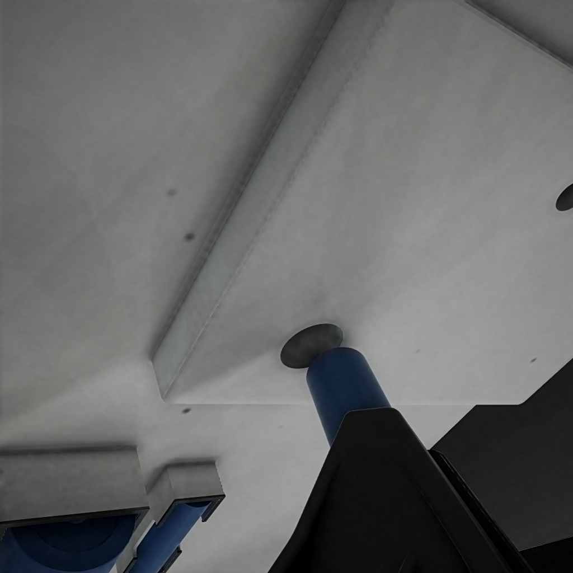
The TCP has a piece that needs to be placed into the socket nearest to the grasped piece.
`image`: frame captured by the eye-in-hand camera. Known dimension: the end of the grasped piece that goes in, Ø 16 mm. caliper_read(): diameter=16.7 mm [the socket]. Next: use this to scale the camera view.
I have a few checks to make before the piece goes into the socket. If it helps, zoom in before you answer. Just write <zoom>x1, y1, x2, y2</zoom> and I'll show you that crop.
<zoom>270, 290, 420, 440</zoom>
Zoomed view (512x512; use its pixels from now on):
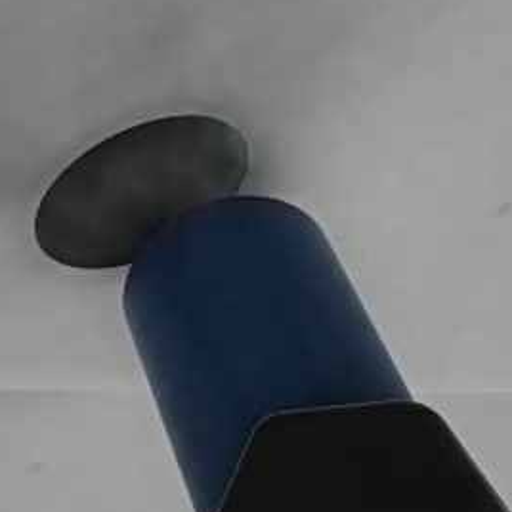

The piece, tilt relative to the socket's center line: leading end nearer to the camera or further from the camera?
Further

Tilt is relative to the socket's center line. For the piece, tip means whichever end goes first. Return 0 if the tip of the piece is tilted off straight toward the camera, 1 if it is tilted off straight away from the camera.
1

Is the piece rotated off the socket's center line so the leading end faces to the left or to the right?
Right

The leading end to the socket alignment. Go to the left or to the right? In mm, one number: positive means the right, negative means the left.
-2.6

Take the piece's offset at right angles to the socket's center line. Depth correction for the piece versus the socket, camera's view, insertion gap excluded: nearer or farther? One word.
nearer

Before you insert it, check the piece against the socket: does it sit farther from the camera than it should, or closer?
Farther
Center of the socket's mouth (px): (143, 195)
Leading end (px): (227, 282)
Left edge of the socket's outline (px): (41, 247)
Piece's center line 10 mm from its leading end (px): (265, 369)
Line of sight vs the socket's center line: 57°
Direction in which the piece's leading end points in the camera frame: [-0.19, -0.48, 0.86]
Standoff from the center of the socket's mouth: 7.0 mm
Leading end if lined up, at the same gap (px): (180, 270)
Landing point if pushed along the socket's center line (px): (189, 209)
